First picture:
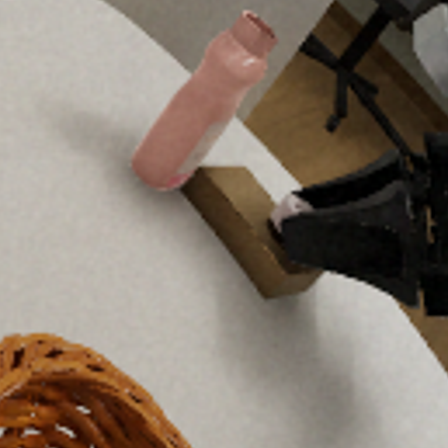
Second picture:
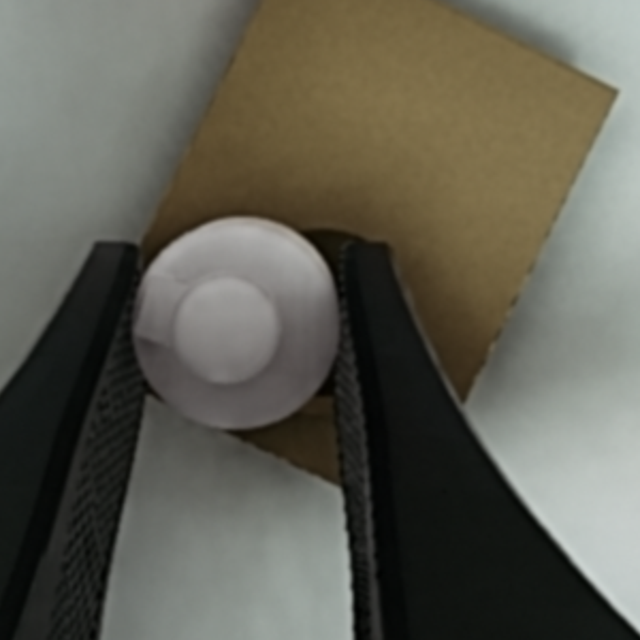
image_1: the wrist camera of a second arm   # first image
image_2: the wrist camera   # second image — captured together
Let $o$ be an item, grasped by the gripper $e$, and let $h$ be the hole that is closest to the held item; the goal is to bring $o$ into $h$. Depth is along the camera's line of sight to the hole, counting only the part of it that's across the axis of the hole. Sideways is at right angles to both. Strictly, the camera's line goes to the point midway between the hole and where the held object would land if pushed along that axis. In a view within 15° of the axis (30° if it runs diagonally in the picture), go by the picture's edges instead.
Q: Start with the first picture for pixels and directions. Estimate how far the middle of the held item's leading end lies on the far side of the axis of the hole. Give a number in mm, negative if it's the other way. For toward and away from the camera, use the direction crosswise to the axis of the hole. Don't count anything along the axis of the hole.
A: -10.8
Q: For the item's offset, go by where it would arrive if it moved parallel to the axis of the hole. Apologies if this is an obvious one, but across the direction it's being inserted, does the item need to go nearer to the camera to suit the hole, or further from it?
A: further
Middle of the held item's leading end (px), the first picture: (289, 231)
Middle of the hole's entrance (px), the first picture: (285, 239)
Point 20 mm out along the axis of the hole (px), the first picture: (306, 215)
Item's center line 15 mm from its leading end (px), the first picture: (305, 213)
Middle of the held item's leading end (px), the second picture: (244, 311)
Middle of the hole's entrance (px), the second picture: (322, 321)
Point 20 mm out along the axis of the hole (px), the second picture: (321, 347)
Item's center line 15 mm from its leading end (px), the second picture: (235, 327)
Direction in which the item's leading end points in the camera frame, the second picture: [-0.03, 0.00, 1.00]
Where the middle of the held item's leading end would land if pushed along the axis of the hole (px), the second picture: (249, 301)
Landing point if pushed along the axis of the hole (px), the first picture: (279, 243)
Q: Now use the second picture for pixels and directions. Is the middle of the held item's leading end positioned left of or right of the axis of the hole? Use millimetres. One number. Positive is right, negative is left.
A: -10.4
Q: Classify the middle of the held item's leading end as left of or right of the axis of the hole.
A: Left
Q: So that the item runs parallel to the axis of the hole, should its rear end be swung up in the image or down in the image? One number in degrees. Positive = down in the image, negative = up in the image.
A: +1
